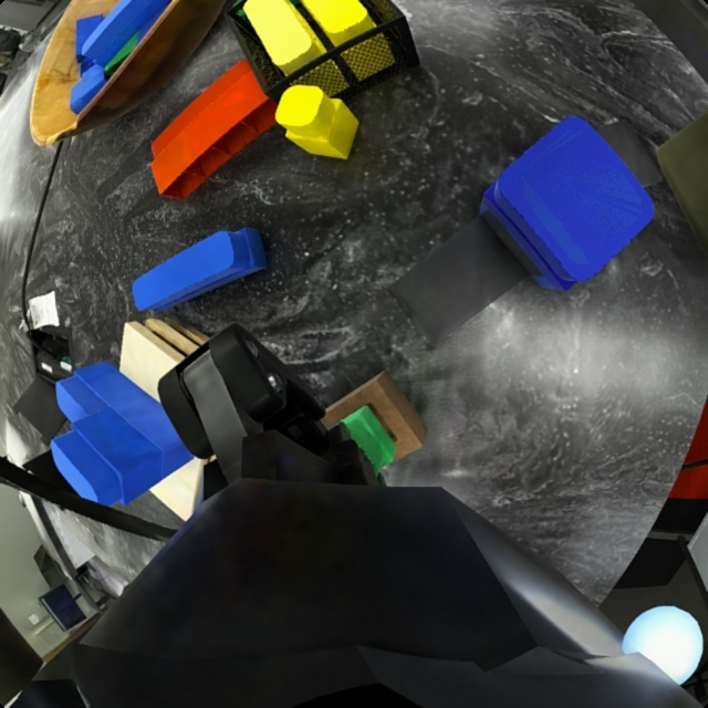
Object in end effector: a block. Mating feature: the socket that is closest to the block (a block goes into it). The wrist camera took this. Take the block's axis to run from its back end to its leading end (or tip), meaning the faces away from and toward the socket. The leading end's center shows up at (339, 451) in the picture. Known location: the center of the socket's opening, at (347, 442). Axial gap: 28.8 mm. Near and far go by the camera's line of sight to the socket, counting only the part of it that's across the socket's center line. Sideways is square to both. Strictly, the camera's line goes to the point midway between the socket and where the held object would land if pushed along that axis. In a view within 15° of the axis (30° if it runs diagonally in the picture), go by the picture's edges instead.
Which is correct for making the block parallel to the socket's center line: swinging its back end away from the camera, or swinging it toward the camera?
Away
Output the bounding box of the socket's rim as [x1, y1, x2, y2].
[302, 401, 398, 476]
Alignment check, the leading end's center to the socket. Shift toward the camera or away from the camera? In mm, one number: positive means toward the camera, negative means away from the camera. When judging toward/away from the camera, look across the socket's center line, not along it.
-10
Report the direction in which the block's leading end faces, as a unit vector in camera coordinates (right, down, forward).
[0.22, -0.15, 0.96]
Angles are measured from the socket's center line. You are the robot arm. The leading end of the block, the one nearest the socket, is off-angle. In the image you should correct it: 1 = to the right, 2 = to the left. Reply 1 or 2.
1
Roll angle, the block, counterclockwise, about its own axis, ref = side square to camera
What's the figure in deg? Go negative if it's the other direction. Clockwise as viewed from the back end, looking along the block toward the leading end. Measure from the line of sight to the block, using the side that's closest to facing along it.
-24.3
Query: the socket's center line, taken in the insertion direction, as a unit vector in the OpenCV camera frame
[0.31, -0.21, 0.93]
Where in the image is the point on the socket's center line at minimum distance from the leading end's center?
(332, 462)
